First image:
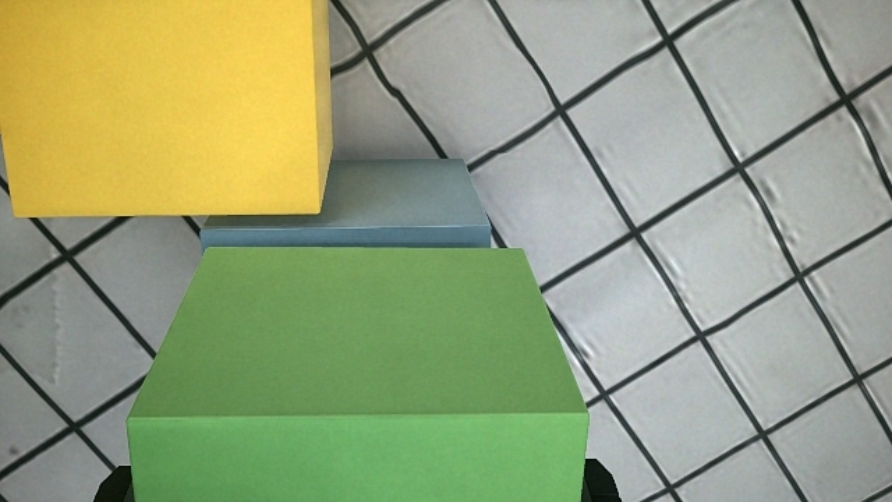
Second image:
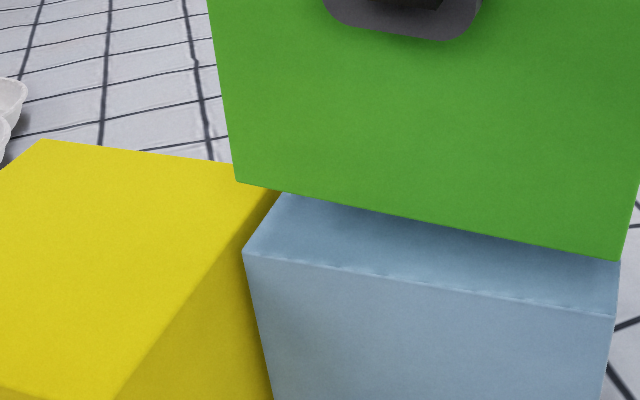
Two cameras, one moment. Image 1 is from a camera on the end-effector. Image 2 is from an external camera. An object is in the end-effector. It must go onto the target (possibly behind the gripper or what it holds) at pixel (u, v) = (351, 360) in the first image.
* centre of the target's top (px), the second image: (453, 174)
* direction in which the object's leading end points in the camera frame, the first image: [-0.07, -0.38, 0.92]
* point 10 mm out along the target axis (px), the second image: (453, 135)
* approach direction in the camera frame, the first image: [-0.08, -0.33, 0.94]
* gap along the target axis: 11.4 mm
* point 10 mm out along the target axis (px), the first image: (350, 378)
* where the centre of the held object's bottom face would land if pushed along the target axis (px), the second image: (457, 165)
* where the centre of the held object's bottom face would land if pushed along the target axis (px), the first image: (366, 360)

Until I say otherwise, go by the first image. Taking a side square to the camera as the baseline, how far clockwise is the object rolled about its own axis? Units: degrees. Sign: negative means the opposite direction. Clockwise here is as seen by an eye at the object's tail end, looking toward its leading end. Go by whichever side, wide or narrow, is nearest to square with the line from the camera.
-1
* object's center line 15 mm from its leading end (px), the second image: (462, 55)
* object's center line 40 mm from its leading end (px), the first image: (364, 483)

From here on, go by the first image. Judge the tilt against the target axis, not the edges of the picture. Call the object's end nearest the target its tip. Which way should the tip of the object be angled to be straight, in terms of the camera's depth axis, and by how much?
Away from the camera, 3°

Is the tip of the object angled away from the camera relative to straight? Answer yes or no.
no
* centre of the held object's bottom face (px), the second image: (458, 120)

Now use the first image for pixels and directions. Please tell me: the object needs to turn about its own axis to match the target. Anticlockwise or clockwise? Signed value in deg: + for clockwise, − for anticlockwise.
-1

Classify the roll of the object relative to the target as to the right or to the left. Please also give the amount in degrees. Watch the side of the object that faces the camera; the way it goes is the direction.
right, 1°
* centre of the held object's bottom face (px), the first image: (366, 381)

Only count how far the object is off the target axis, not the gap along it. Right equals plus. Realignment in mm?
-3.8 mm

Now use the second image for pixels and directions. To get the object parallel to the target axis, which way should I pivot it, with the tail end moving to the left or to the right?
left

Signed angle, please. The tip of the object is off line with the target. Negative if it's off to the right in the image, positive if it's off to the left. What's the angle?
3°
